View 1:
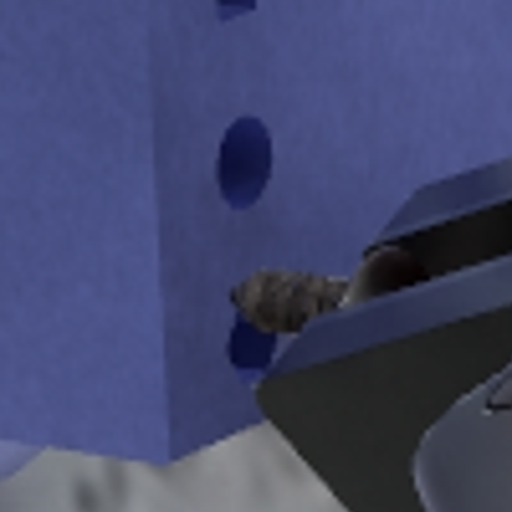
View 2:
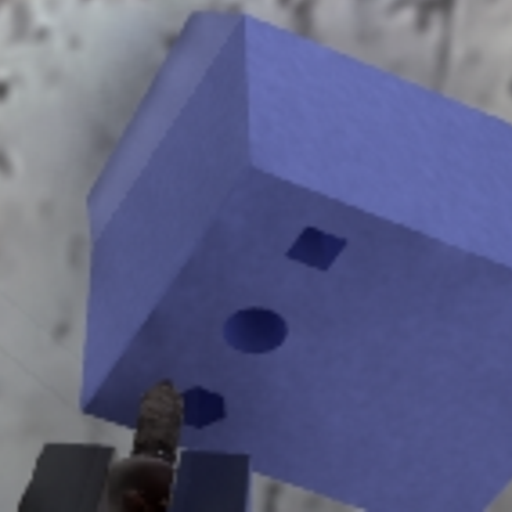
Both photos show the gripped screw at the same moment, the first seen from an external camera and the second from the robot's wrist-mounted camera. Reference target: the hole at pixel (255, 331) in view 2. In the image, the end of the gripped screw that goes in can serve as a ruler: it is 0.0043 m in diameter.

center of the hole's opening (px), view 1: (244, 162)
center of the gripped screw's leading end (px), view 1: (234, 295)
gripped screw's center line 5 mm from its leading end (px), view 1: (287, 302)
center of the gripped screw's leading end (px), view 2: (165, 382)
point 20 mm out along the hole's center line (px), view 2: (262, 507)
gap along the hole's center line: 3.1 mm
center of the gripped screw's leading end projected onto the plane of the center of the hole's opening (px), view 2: (166, 357)
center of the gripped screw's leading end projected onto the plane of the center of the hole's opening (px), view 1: (197, 289)
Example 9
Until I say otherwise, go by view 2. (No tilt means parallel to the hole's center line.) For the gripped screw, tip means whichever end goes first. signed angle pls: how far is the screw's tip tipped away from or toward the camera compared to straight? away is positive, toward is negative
+7°
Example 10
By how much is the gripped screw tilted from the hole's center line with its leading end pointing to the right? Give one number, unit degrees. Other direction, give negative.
6
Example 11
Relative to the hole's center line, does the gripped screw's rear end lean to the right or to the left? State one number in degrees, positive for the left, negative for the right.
6
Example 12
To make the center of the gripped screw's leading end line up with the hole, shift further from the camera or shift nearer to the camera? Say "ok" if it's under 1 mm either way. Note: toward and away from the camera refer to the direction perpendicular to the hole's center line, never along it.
nearer
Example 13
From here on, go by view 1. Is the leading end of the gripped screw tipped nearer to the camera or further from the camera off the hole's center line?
further
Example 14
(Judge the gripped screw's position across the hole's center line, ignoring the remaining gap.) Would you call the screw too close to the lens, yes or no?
Yes
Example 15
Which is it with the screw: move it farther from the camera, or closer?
Move it farther from the camera, 3.5 mm.
